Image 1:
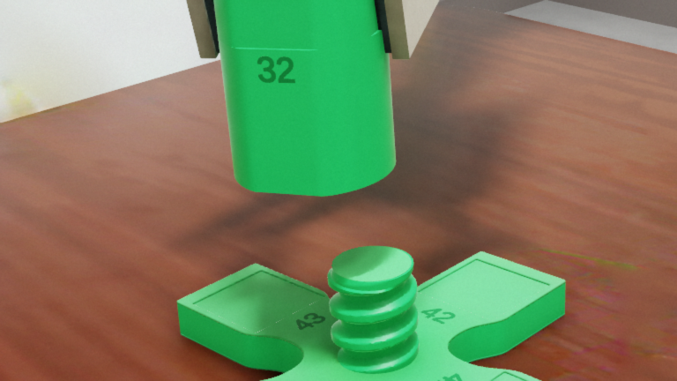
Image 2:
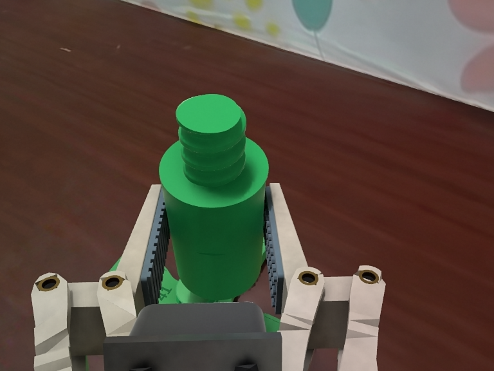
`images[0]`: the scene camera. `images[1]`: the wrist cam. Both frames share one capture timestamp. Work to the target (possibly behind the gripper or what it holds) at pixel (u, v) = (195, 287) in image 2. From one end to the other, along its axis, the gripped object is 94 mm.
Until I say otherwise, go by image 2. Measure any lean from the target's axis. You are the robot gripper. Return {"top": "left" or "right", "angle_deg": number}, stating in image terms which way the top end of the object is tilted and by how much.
{"top": "right", "angle_deg": 2}
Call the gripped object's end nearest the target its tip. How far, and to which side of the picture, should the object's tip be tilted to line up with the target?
2° to the right
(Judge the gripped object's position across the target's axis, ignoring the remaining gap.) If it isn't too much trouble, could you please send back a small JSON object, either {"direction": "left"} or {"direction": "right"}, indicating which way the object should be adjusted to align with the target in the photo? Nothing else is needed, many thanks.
{"direction": "left"}
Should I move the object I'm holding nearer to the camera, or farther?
I should move it farther.
